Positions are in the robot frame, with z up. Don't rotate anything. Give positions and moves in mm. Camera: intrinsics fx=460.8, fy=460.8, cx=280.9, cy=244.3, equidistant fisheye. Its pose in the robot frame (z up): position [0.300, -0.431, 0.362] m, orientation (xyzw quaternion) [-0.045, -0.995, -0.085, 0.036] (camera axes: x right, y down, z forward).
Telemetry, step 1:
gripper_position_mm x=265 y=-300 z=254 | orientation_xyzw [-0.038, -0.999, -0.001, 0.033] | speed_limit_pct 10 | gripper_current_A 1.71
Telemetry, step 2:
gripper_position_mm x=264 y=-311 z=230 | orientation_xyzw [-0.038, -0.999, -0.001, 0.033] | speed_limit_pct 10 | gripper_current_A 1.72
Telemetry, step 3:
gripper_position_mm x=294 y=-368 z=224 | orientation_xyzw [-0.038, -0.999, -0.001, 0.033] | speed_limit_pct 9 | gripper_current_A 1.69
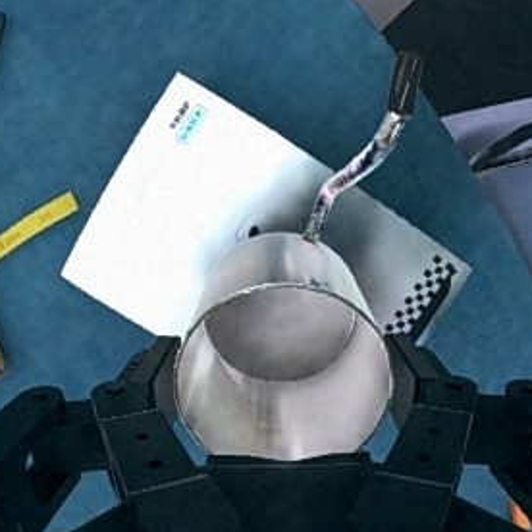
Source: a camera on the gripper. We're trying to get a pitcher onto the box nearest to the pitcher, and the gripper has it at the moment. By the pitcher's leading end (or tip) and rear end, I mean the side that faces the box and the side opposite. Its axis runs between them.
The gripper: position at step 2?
x=264 y=-311 z=230
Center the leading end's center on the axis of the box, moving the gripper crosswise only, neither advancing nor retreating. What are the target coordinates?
x=295 y=-379 z=224
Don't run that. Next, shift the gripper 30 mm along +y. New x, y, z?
x=294 y=-338 z=224
